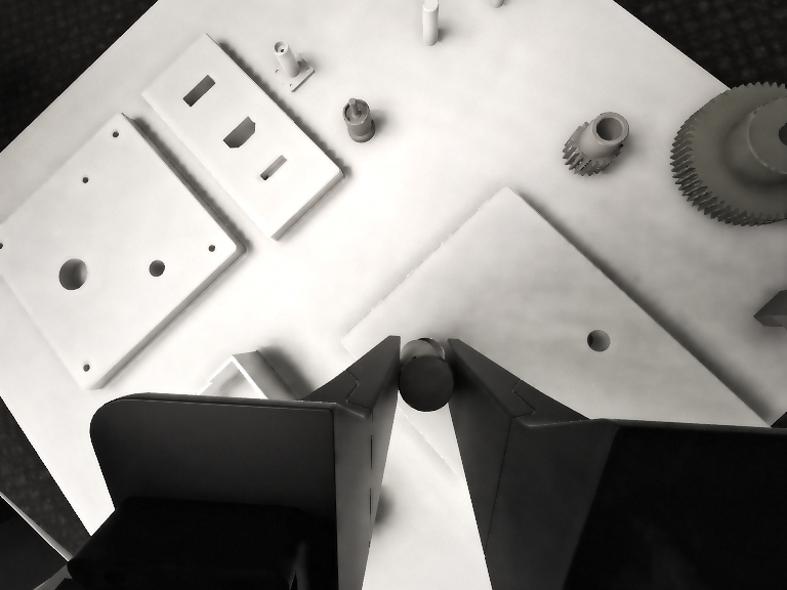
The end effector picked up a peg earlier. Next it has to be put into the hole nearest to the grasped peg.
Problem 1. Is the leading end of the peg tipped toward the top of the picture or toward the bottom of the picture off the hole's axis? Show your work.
Leading end at (417, 358)
30 mm back along its center line: (422, 370)
If it were straight, that would be at (415, 366)
The difference has a component of 3.6 px toward the bottom of the picture
At about 2.99 px/mm, that's 3.6 / 2.99 = 1.2 mm
Its tail end leans asin(1.2 / 30) = 2° that way, so its leading end points toward the top of the picture
=> Up
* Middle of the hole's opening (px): (425, 356)
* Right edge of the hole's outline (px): (444, 357)
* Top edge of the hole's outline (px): (425, 337)
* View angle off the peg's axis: 8°
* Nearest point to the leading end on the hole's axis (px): (425, 357)
